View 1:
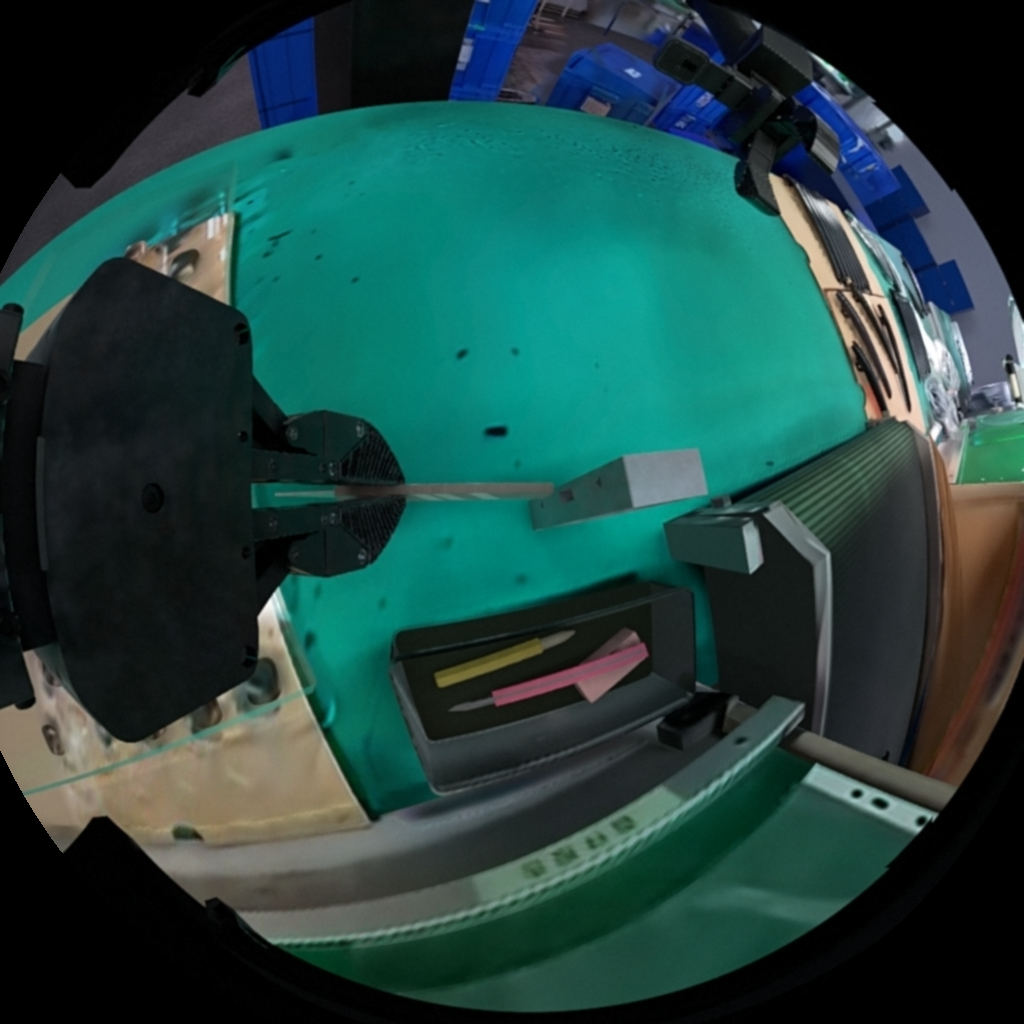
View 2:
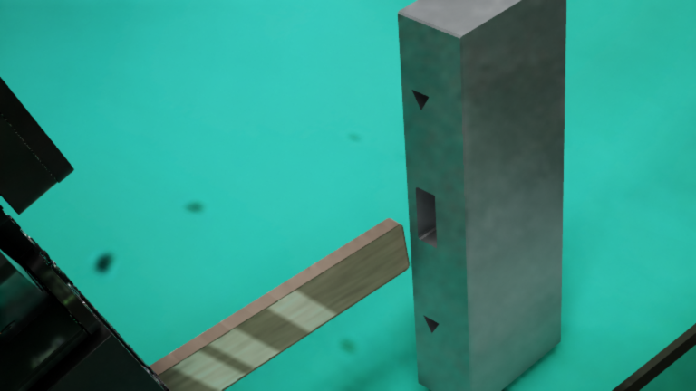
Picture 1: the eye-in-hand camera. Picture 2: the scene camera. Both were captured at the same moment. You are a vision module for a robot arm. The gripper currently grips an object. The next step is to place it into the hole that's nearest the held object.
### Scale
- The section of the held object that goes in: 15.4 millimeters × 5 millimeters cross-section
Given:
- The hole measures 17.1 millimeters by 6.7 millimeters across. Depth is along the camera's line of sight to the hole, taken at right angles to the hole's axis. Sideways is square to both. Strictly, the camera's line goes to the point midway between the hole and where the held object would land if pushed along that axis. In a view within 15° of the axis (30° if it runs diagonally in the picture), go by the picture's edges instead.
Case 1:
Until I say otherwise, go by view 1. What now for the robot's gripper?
Tilt the object's back end 7° toward the bottom of the picture and 6° nearer to the camera, pivoting on its leading end. Roll it 4° clockwise, as seen from its back end. Move the object 3.8 mm toward the bottom of the picture and 7.2 mm nearer to the camera. Then push it straight in.

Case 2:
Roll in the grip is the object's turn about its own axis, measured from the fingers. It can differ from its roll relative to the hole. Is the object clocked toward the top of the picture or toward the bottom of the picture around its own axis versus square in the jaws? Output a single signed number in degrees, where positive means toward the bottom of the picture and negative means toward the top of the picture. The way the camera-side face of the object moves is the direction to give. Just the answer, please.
-13
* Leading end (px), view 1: (550, 490)
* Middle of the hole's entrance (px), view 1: (566, 495)
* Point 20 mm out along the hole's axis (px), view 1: (529, 501)
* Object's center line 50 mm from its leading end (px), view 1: (453, 491)
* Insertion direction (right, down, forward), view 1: [0.95, -0.15, 0.28]
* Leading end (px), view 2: (400, 241)
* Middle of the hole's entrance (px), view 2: (426, 217)
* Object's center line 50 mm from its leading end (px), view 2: (247, 338)
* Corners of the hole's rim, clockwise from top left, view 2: (415, 186), (434, 195), (437, 248), (418, 238)
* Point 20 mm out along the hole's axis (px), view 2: (373, 254)
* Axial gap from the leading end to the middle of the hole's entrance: 5.3 mm
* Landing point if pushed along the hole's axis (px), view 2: (414, 231)
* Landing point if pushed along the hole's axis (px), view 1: (559, 489)

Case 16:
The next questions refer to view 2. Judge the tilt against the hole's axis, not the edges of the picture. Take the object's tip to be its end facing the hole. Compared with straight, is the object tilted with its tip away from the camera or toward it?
It's tilted with its tip toward the camera.
